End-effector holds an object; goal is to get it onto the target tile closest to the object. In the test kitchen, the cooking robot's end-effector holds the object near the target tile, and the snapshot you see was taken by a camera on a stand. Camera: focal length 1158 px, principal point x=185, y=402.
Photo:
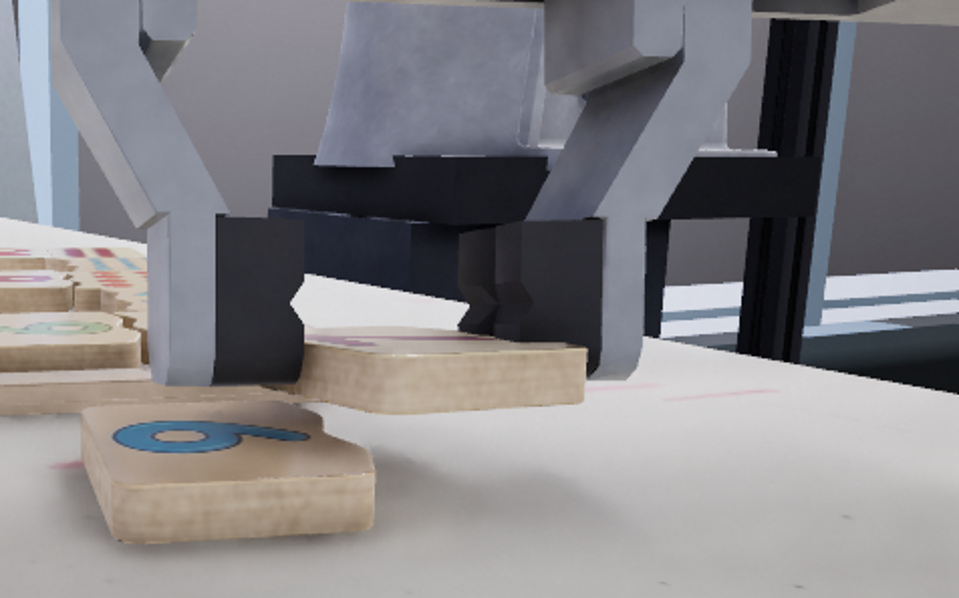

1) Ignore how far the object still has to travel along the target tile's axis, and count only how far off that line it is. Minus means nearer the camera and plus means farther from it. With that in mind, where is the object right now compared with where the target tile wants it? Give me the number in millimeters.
+7.7 mm
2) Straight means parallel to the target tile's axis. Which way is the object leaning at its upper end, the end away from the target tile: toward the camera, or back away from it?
Back away from it
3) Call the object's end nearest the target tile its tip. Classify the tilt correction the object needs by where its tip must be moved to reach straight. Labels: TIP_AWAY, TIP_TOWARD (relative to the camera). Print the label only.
TIP_AWAY
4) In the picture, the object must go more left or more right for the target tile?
More left
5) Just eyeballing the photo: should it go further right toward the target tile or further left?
It should go further left.
